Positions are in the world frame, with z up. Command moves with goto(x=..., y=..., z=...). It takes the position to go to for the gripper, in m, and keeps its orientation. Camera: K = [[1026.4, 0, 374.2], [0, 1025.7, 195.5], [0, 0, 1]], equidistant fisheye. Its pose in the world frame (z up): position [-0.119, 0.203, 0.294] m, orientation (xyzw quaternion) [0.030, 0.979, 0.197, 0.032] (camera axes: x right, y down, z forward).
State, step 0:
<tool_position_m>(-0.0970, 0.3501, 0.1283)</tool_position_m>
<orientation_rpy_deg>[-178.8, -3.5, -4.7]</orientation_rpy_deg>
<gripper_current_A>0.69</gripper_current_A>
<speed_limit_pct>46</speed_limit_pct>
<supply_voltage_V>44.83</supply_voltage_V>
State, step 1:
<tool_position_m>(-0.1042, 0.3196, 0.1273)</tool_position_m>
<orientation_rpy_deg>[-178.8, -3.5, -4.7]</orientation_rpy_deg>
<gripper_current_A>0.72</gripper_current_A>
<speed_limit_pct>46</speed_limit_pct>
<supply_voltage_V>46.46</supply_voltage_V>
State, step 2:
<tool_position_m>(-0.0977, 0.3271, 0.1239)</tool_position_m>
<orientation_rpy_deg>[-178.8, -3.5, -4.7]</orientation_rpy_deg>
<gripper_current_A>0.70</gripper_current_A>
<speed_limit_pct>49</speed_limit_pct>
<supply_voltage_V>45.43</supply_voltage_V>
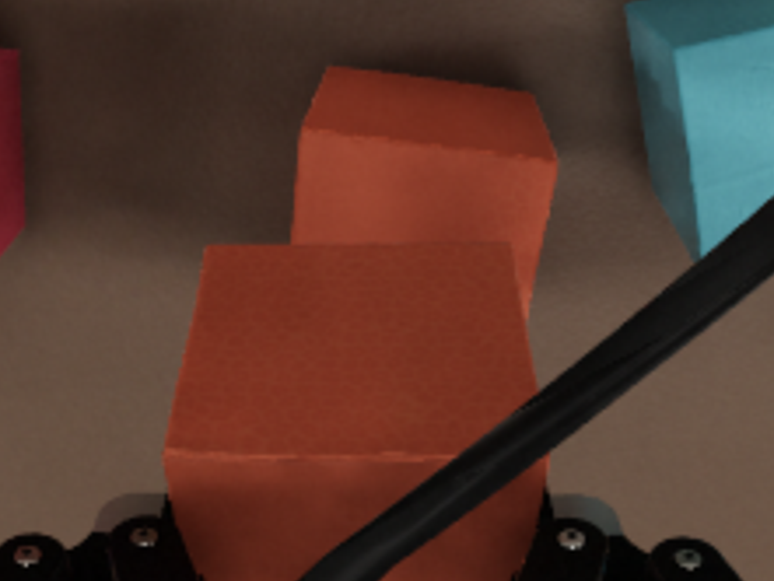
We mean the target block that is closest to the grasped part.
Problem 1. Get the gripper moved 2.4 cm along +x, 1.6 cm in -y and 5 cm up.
goto(x=-0.0737, y=0.3111, z=0.1739)
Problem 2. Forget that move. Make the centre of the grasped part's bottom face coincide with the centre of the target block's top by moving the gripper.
goto(x=-0.1089, y=0.3236, z=0.0911)
